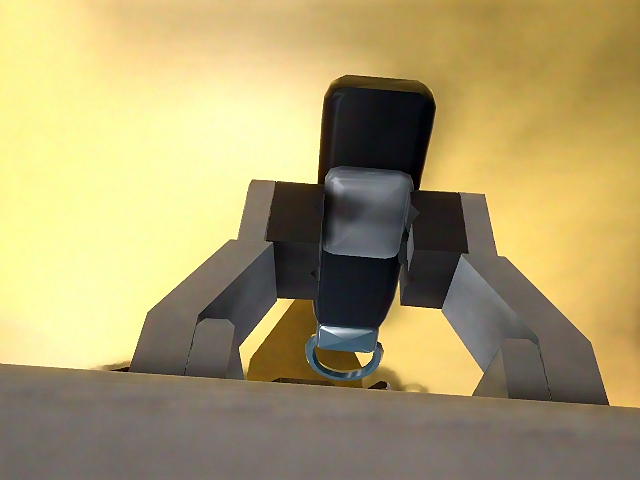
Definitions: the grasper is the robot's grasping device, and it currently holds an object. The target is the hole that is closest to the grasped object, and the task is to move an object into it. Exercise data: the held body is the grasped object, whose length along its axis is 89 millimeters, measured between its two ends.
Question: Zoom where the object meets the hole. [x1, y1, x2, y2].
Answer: [120, 130, 470, 480]
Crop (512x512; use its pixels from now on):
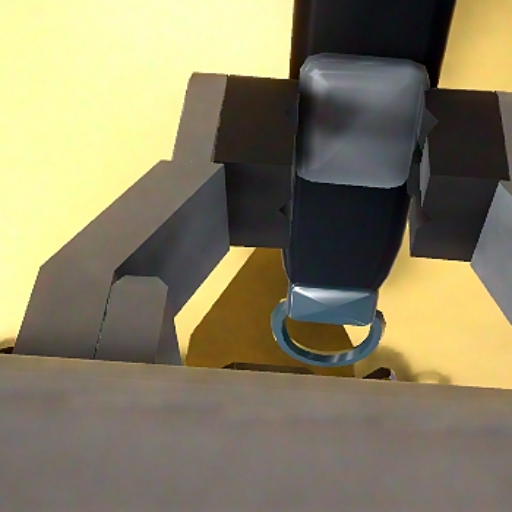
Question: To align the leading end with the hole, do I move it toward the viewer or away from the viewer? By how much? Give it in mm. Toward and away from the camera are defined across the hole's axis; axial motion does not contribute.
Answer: away, 2.8 mm
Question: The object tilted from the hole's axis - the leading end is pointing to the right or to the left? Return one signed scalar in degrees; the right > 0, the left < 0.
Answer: 0
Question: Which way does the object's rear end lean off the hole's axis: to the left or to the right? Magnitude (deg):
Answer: 0 deg
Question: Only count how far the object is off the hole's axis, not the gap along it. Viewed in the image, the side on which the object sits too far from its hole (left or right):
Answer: Right
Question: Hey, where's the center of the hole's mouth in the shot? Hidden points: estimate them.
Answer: (268, 381)
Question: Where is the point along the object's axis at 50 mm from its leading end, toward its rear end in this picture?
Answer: (349, 175)
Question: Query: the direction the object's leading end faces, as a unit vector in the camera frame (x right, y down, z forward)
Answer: [-0.05, 0.74, 0.67]
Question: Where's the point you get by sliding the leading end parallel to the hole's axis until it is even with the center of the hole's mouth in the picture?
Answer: (317, 398)
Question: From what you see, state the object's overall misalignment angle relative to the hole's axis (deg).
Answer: 1 deg
